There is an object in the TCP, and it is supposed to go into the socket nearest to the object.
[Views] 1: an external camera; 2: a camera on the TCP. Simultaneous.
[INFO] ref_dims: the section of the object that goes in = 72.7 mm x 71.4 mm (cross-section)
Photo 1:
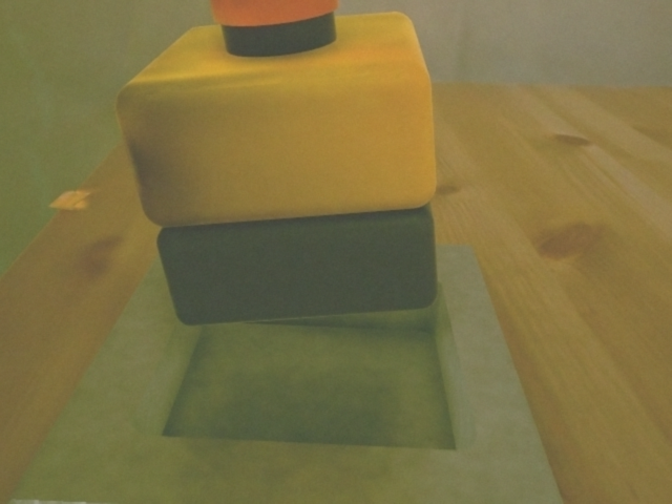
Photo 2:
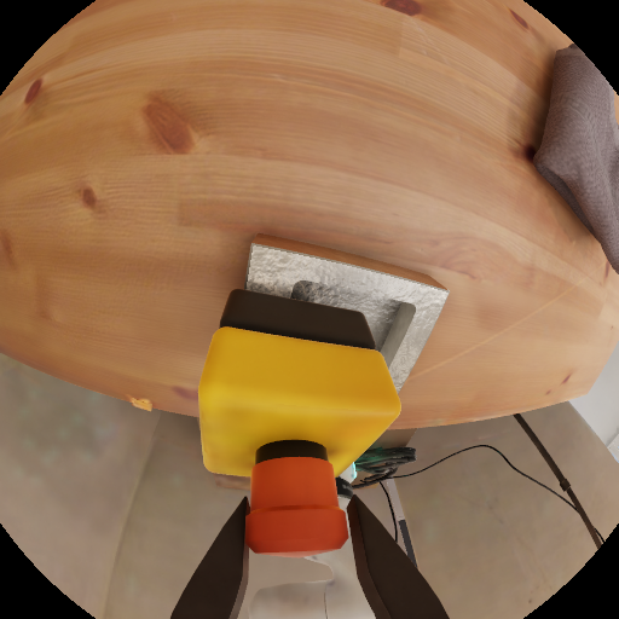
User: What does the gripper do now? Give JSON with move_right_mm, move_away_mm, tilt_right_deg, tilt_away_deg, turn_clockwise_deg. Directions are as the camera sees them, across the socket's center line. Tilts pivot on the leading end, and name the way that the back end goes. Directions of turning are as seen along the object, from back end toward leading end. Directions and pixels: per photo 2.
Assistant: {"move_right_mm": 33.3, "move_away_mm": 11.8, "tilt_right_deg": 2, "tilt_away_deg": -8, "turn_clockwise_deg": -1}
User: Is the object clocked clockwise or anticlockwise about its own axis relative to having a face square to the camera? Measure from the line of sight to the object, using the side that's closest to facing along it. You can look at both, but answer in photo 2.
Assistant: Clockwise
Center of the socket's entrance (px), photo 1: [313, 341]
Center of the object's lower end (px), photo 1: [315, 258]
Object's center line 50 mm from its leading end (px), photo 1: [290, 100]
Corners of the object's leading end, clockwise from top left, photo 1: [227, 219], [419, 202], [438, 311], [177, 331]
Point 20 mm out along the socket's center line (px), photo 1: [314, 275]
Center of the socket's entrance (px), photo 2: [342, 347]
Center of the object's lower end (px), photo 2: [286, 347]
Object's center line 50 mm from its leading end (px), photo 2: [286, 423]
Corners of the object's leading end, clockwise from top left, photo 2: [231, 285], [365, 311], [325, 390], [223, 375]
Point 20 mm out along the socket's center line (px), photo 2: [348, 367]
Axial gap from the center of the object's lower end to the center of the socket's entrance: 7.1 mm
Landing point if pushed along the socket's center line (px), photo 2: [286, 341]
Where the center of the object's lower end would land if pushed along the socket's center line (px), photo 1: [314, 277]
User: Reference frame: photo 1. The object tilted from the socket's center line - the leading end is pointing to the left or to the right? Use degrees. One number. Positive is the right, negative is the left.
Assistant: 9
